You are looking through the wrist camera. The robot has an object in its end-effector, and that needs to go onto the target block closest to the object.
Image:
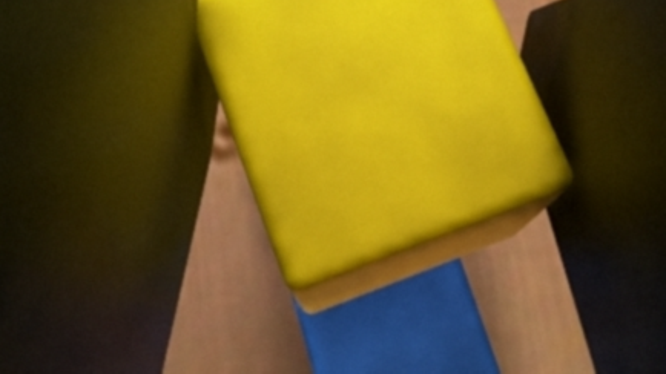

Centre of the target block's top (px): (363, 228)
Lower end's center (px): (370, 163)
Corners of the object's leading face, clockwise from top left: (225, 95), (429, 24), (520, 234), (305, 318)
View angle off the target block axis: 16 degrees
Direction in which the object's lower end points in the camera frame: [-0.04, 0.26, 0.96]
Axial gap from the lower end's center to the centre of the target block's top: 32.8 mm
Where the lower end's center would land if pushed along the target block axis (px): (363, 227)
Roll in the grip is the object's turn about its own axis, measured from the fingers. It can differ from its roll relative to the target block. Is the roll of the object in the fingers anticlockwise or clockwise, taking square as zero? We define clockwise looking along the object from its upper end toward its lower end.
Anticlockwise
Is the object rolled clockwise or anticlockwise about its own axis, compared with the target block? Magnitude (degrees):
Anticlockwise, 4 degrees
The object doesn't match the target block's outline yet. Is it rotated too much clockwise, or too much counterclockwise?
It's rotated too much counterclockwise.
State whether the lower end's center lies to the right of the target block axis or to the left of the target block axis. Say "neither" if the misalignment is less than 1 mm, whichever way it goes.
neither
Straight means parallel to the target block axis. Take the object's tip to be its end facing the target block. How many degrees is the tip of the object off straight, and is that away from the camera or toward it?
5°, away from the camera
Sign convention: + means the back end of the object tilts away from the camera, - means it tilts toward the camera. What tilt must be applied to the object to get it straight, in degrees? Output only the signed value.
+5
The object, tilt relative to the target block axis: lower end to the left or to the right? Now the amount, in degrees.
0 degrees
